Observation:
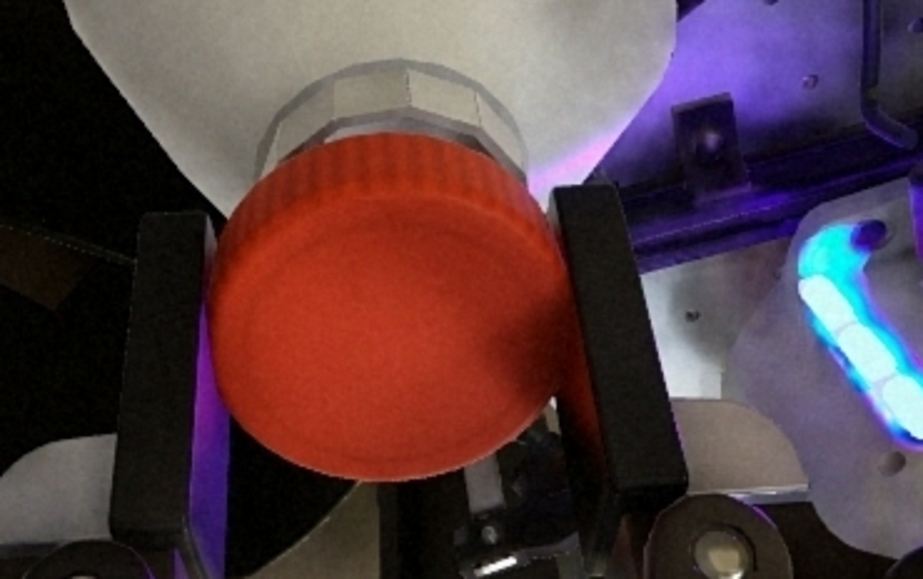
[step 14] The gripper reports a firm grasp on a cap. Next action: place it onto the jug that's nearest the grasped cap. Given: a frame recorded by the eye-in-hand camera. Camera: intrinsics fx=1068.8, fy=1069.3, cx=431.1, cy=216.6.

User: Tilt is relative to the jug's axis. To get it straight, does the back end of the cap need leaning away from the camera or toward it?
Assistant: Away from the camera
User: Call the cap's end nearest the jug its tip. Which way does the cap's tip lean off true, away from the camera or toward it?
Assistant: Away
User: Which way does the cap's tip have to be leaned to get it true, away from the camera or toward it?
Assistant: Toward
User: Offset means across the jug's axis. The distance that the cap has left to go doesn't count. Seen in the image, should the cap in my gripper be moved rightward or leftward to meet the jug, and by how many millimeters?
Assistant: Rightward, 1.6 mm
